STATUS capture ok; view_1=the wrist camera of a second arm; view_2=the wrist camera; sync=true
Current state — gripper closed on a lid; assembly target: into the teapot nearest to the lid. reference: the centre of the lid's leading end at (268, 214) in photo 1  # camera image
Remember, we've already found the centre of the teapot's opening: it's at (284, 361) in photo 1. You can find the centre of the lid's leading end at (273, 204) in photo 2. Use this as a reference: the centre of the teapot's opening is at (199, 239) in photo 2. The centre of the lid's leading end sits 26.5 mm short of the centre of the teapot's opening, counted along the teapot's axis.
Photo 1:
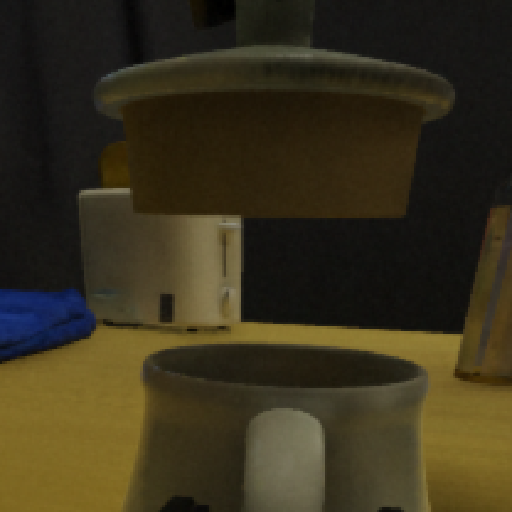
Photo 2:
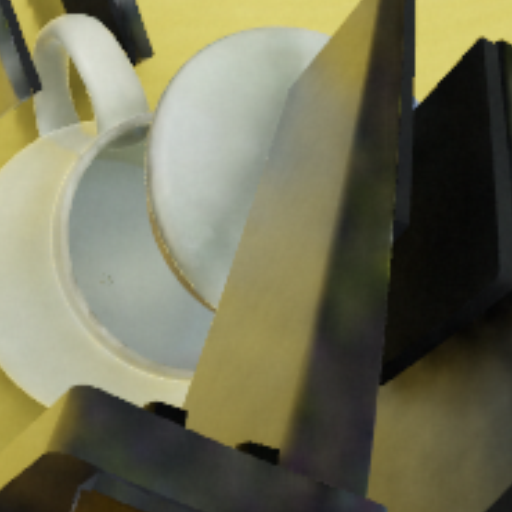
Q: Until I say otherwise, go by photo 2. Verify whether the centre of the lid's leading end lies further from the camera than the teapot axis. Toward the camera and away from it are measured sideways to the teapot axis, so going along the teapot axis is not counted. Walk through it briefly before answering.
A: Photo 2: leading end at (273, 204), teapot at (199, 239)
Photo 1: leading end at (268, 214), teapot at (284, 361)
Let g be the gap along the axis, d the offset away from photo 2's camera, and s the offset downward in photo 2
s ≈ -0.1 mm
In photo 2 it looks 15.9 mm out along the axis: 0.43 g + 0.9 d = 15.9
In photo 1 it looks 26.2 mm out along the axis: 0.99 g + 0.14 s = 26.2
Solving: g = 26.5 mm, d = 5.0 mm
So: Yes
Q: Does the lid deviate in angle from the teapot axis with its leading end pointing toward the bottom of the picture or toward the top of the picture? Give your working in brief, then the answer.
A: Leading end at (273, 204)
10 mm back along its center line: (297, 189)
If it were straight, that would be at (298, 193)
The difference has a component of 3.8 px toward the top of the picture
At about 5.28 px/mm, that's 3.8 / 5.28 = 0.7 mm
Its rear end leans asin(0.7 / 10) = 4° that way, so its leading end points toward the bottom of the picture
So: Down
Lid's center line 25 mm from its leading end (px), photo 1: (274, 34)
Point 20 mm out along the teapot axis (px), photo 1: (291, 254)
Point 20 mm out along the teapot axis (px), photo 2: (238, 221)
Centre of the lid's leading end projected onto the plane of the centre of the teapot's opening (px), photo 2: (218, 230)
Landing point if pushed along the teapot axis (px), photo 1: (261, 360)
